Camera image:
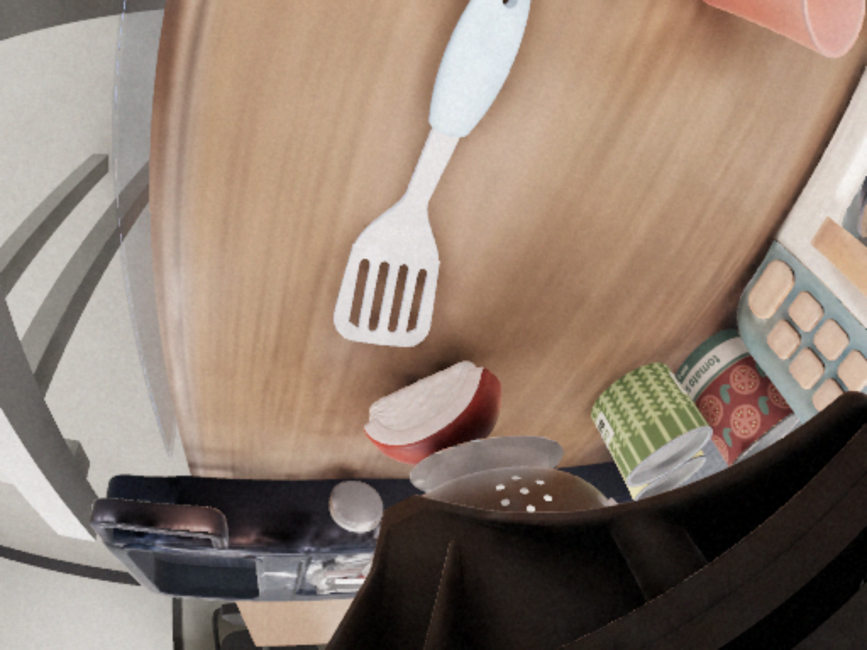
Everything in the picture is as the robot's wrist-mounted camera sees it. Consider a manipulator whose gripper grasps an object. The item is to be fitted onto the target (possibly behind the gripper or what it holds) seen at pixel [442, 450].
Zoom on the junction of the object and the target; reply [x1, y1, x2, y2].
[350, 320, 600, 570]
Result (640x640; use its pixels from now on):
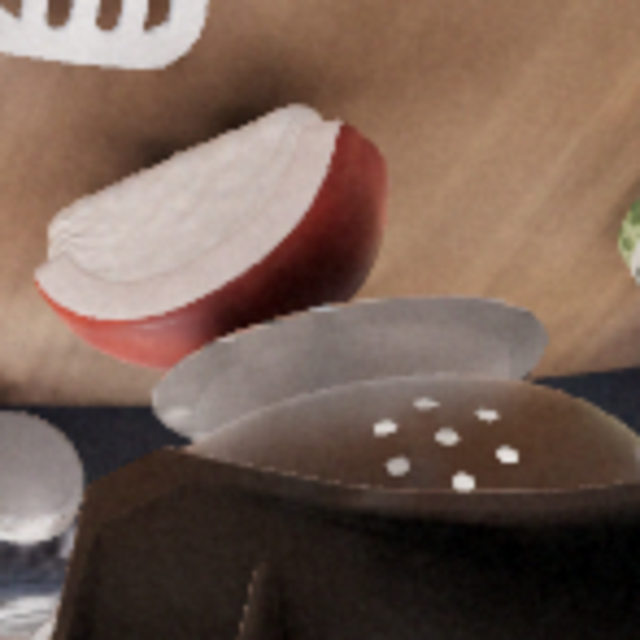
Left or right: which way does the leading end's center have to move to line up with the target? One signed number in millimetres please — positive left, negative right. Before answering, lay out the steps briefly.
Leading end at [351, 379], target at [235, 333]
Gap along the axis ≈ 12.1 mm
Pushed straight on, it lands at [328, 315]
Its miss has a component of 94.1 px right
Scale that way ≈ 6.43 px/mm
Offset = 94.1 / 6.43 = 14.6 mm
Final answer: 14.6
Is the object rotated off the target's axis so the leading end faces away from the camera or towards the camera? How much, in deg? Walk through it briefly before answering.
Leading end at [351, 379]
10 mm back along its center line: [362, 440]
If it were straight, that would be at [371, 436]
The difference has a component of 1.4 px away from the camera
At about 2.35 px/mm, that's 1.4 / 2.35 = 0.6 mm
Its rear end leans asin(0.6 / 10) = 3° that way, so its leading end points towards the camera
Final answer: 3 deg towards
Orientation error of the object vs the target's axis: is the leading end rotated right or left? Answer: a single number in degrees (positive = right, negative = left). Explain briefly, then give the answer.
Leading end at [351, 379]
10 mm back along its center line: [362, 440]
If it were straight, that would be at [371, 436]
The difference has a component of 9.7 px left
At about 6.8 px/mm, that's 9.7 / 6.8 = 1.4 mm
Its rear end leans asin(1.4 / 10) = 8° that way, so its leading end points right
Final answer: 8
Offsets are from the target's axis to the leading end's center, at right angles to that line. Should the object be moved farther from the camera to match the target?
No
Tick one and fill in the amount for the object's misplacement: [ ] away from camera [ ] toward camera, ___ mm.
Away from camera, 3.6 mm
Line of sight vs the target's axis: 62 deg
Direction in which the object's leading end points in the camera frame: [-0.10, -0.75, 0.66]
